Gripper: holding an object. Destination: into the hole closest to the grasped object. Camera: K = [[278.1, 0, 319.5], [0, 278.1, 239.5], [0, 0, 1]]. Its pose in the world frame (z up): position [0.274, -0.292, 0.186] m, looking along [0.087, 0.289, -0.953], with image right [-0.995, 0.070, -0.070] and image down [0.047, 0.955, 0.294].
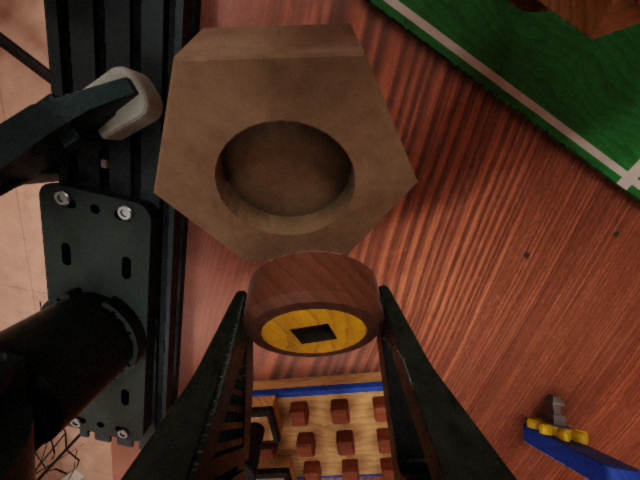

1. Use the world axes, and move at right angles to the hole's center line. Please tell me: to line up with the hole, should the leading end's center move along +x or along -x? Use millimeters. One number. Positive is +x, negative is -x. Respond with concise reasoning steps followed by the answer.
Move right ≈ -10.6 mm, along [-0.99, 0.09, -0.14]
Move farther from the camera ≈ -31.3 mm, along [0.15, 0.85, -0.51]
x: -10.6 × -0.99 + -31.3 × 0.15 = 5.8 mm
So: 5.8
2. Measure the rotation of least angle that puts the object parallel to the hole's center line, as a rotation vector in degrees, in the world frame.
[0, -1, 0]
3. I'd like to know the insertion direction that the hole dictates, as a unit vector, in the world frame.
[0.07, -0.52, -0.85]
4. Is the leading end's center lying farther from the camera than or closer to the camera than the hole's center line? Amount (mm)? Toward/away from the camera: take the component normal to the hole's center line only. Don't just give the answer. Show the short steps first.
Leading end at (313, 286), hole at (286, 188)
Gap along the axis ≈ 24.4 mm
Pushed straight in, it lands at (311, 242)
Its miss has a component of 53.3 px farther from the camera
Scale that way ≈ 1.7 px/mm
Offset = 53.3 / 1.7 = 31.4 mm
So: Farther, 31.4 mm
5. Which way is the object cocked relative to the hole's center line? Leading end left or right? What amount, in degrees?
Right, 1°
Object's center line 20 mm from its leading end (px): (314, 333)
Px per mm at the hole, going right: 2.6
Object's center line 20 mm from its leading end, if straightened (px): (314, 333)
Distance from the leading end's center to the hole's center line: 33.0 mm
